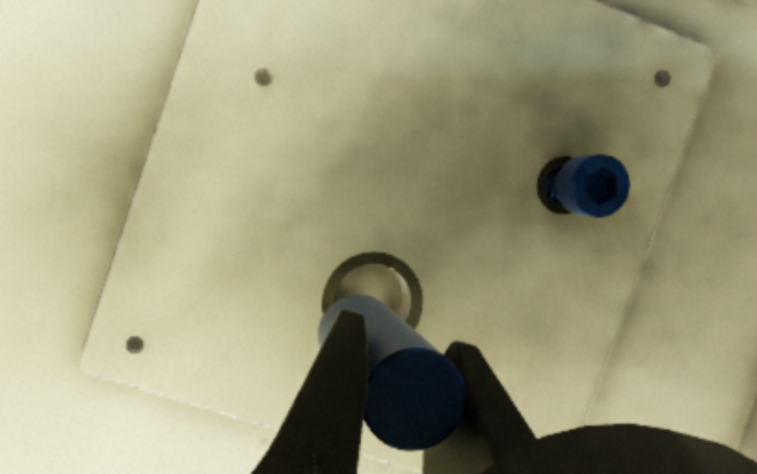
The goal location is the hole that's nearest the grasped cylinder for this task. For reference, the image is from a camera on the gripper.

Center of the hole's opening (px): (372, 303)
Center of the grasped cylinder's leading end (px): (357, 334)
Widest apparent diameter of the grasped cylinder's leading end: 81 px
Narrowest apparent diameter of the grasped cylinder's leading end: 78 px
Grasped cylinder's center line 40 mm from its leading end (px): (401, 385)
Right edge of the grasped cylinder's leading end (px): (397, 333)
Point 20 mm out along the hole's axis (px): (394, 317)

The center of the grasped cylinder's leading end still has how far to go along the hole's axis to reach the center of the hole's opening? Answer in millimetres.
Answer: Can't tell exactly from nearly end-on: probably 3 to 25 mm. A side view would settle it.
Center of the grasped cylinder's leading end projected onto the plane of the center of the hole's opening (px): (342, 321)
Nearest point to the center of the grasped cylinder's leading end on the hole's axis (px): (389, 314)

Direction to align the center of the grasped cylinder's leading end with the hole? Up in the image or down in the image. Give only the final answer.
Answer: Up

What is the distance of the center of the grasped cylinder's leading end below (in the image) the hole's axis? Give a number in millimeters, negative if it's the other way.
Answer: +4

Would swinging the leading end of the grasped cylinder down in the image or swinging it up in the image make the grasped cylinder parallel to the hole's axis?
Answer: Down

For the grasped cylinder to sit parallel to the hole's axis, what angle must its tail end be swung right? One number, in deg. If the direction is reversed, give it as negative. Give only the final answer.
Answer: +1

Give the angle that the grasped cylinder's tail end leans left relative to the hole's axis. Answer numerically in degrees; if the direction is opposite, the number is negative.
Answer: +1

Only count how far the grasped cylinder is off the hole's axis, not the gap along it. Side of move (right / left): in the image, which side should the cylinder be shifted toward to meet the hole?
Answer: Right

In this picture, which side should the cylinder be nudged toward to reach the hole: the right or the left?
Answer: It should be nudged toward the right.
